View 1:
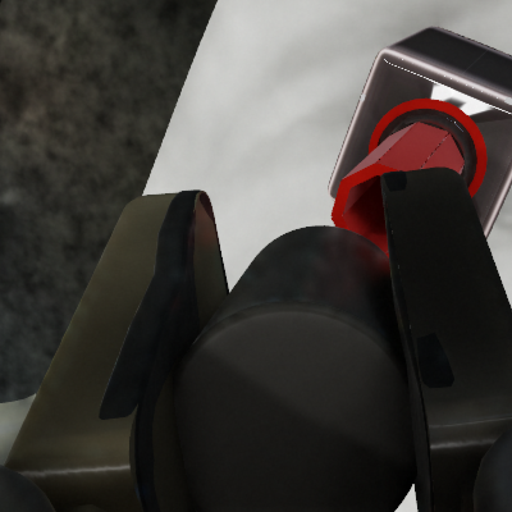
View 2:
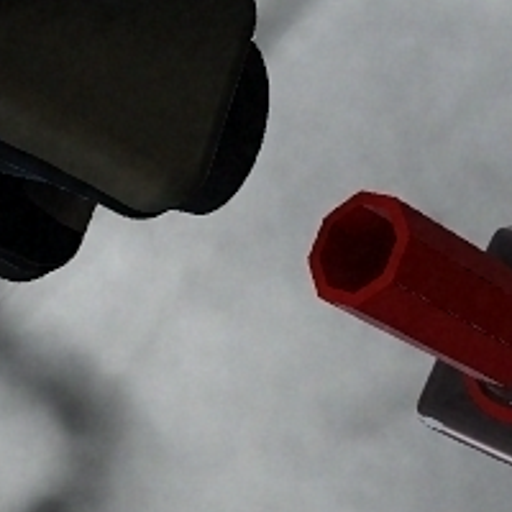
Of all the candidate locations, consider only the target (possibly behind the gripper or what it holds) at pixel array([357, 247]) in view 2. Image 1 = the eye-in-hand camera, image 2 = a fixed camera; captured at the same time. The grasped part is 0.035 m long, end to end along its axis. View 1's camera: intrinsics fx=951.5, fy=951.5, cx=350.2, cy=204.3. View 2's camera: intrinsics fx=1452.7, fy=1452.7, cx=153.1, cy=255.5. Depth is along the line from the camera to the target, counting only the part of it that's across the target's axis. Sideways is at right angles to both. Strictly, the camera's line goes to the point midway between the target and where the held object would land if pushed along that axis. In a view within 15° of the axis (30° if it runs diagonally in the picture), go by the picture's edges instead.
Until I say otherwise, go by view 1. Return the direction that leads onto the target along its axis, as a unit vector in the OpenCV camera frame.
[0.23, -0.26, 0.94]

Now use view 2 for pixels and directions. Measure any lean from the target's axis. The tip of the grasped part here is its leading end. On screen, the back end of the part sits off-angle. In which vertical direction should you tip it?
Up

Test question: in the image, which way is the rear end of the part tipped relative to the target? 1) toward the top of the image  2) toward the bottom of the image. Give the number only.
2

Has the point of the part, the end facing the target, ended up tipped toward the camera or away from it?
Toward the camera

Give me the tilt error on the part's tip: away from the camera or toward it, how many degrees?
Toward the camera, 6.4°

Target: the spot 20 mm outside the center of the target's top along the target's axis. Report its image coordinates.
(222, 172)

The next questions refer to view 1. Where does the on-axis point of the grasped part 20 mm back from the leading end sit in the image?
(308, 365)

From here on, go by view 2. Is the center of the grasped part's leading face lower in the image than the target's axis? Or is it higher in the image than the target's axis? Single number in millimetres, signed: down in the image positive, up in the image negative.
-3.6

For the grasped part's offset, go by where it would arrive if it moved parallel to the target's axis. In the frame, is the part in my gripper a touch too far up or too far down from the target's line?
up

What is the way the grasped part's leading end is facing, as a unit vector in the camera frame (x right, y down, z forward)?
[0.85, 0.17, 0.49]

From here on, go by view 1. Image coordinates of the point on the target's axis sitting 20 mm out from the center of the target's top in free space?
(340, 267)

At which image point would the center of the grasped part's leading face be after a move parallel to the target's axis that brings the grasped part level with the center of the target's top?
(370, 241)

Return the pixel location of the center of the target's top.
(380, 214)

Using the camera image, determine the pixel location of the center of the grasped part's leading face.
(322, 308)

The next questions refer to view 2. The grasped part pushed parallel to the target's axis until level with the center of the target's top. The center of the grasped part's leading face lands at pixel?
(371, 214)

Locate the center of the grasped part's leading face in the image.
(217, 124)

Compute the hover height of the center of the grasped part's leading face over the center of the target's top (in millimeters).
22.8
